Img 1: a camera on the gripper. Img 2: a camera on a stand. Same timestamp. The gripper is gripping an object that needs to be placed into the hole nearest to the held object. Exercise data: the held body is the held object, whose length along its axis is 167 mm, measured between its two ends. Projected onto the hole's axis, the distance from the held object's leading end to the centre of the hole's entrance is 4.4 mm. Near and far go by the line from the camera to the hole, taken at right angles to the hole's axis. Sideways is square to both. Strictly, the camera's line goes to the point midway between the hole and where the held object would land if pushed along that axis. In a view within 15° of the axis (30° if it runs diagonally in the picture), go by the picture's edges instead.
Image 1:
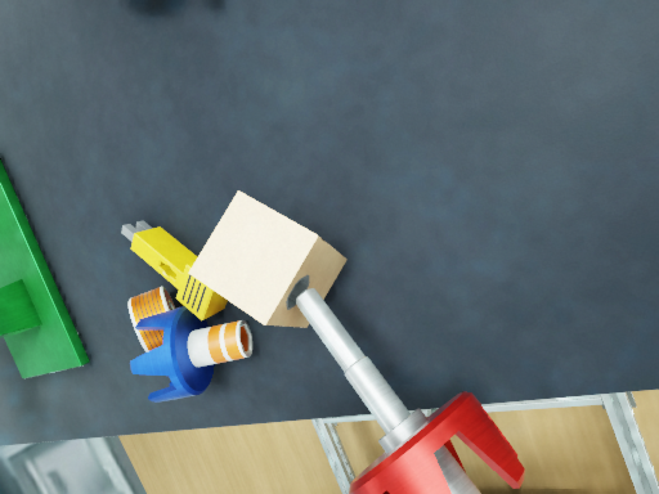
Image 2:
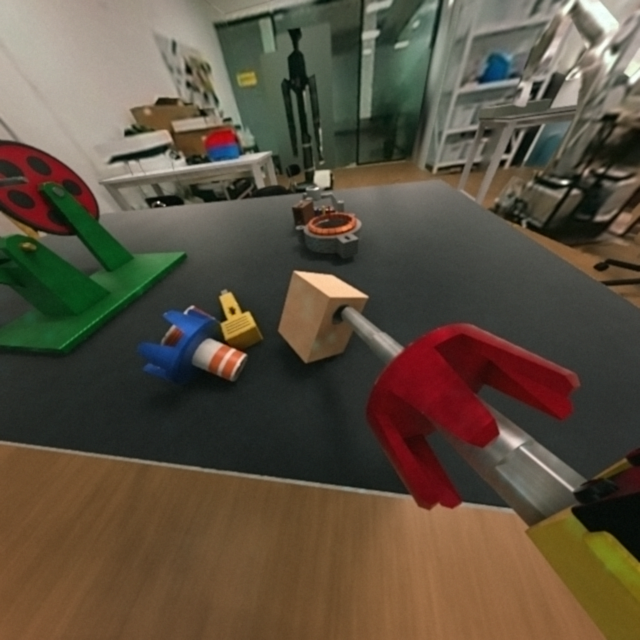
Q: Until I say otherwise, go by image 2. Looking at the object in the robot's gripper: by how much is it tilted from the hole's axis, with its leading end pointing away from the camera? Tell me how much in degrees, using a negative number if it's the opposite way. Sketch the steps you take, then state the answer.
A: If it were straight, the object would be seen about 58° from end-on
It's seen about 38° from end-on
Its back end leans 58 - 38 = 20° toward the camera, so its leading end points away from the camera
Answer: 20
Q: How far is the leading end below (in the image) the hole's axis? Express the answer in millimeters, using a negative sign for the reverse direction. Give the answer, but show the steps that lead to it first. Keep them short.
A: Leading end at [347, 313], hole at [340, 314]
Gap along the axis ≈ 4.4 mm
Pushed straight in, it lands at [343, 310]
Its miss has a component of 4.9 px up in the image
Scale that way ≈ 1.36 px/mm
Offset = 4.9 / 1.36 = 3.6 mm
Answer: -3.6
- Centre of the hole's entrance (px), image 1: [298, 292]
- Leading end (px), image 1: [304, 294]
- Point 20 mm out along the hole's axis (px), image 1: [334, 315]
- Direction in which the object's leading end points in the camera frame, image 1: [-0.58, -0.71, 0.40]
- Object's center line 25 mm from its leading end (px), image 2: [365, 330]
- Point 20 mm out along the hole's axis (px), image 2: [360, 329]
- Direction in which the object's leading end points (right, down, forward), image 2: [-0.34, -0.45, 0.83]
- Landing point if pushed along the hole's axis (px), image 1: [296, 289]
